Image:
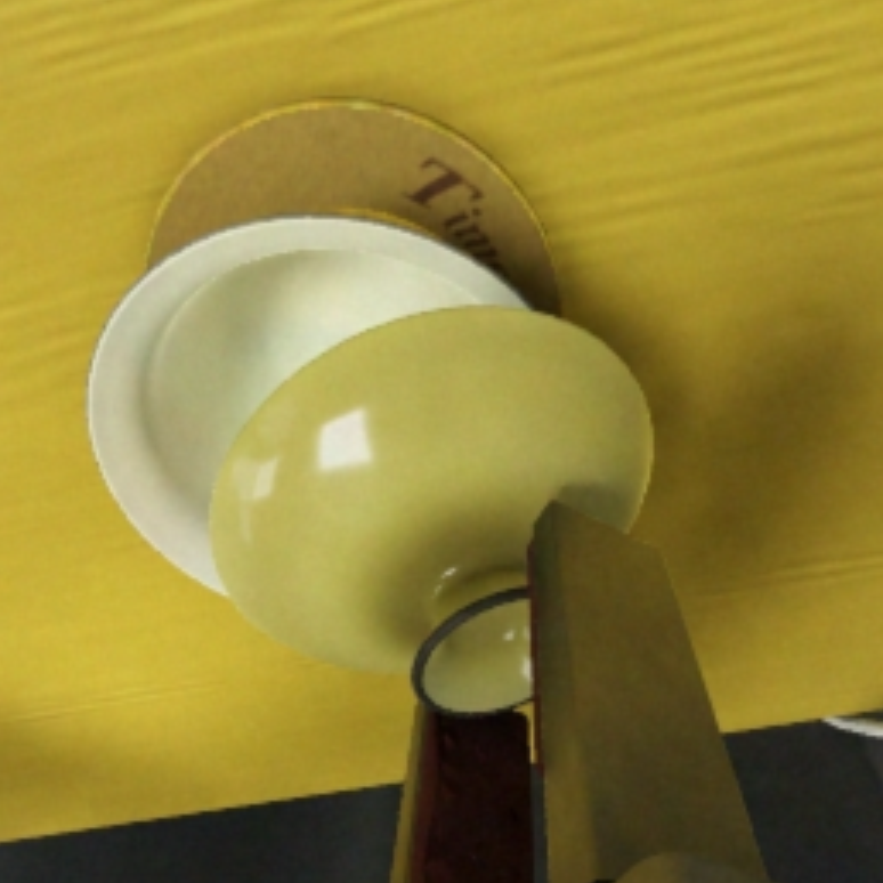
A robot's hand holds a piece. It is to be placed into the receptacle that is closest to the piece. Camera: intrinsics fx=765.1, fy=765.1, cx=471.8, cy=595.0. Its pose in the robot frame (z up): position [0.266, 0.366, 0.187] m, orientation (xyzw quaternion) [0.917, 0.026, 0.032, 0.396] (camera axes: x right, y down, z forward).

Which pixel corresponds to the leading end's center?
(443, 516)

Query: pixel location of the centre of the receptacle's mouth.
(346, 468)

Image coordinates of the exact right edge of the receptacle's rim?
(574, 483)

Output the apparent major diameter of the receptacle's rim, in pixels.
483

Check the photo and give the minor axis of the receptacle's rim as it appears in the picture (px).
387

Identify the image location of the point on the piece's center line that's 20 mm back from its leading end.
(482, 603)

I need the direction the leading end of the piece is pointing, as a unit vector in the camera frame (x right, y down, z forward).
[-0.31, -0.72, 0.62]

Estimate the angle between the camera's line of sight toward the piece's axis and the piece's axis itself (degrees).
45

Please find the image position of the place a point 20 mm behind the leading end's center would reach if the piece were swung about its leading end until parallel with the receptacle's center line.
(445, 604)

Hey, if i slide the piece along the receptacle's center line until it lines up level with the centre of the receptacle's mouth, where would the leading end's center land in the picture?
(442, 450)

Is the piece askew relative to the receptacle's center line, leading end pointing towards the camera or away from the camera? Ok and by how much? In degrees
0°

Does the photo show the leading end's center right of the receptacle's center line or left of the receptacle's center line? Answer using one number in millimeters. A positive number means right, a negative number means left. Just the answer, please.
17.5

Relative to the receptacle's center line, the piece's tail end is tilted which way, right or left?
Right

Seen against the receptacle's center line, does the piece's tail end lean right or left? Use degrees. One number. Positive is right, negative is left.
16

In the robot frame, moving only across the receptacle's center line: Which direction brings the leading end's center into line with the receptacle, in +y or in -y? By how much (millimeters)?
4.7 mm -y

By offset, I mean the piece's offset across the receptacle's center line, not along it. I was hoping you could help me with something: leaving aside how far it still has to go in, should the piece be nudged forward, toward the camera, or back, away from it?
back

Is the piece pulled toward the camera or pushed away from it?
pulled

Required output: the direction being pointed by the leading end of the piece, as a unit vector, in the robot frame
[-0.28, 0.02, -0.96]

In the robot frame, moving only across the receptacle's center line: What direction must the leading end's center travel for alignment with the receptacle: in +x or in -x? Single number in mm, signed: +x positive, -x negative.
-17.7

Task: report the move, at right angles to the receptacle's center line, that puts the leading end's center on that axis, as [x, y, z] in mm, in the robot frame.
[-17.7, -4.7, 0.0]
